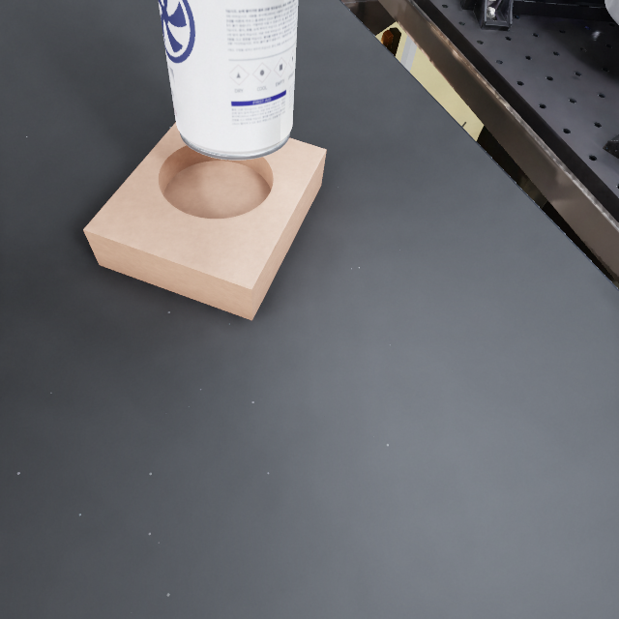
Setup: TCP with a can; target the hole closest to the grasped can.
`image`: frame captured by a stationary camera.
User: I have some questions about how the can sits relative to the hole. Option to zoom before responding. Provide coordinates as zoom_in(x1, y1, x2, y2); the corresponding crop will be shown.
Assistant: zoom_in(40, 0, 390, 350)
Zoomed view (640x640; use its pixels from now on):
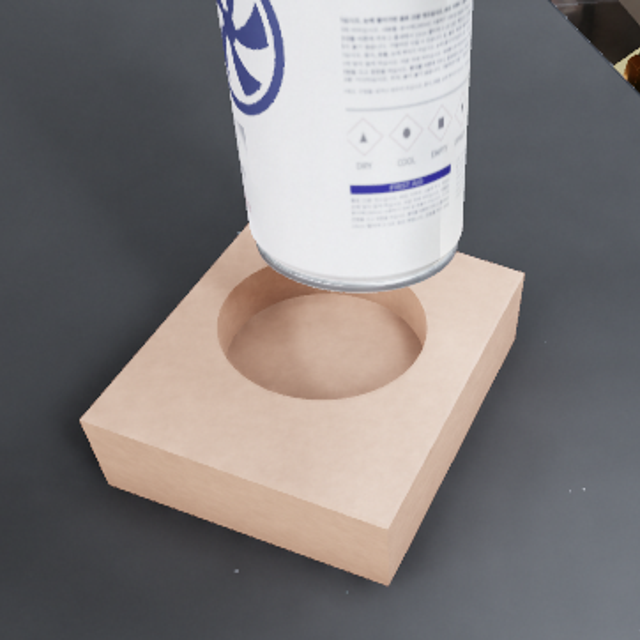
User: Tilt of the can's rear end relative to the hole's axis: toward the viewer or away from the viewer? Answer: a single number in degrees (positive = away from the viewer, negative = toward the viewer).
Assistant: 8.9
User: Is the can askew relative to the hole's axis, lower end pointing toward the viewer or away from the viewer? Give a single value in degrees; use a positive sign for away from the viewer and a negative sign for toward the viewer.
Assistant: -8.9
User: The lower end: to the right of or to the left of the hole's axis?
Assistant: right
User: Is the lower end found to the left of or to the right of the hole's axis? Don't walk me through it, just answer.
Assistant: right
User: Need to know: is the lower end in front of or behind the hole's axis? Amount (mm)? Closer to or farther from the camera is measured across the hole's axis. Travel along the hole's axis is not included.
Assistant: behind, 2.6 mm
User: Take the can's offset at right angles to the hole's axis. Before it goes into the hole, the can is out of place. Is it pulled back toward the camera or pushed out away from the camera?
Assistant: Pushed out
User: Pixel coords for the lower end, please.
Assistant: (358, 239)
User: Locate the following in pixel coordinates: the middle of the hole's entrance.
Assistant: (323, 323)
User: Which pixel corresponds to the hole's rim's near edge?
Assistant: (327, 400)
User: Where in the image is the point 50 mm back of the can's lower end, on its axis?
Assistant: (349, 51)
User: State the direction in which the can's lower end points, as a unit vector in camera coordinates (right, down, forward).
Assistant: [-0.07, 0.66, 0.75]
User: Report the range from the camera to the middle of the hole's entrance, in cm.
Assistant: 29.0 cm
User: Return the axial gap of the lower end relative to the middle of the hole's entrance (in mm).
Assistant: 29.0 mm
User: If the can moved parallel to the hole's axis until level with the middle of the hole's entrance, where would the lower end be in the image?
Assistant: (361, 316)
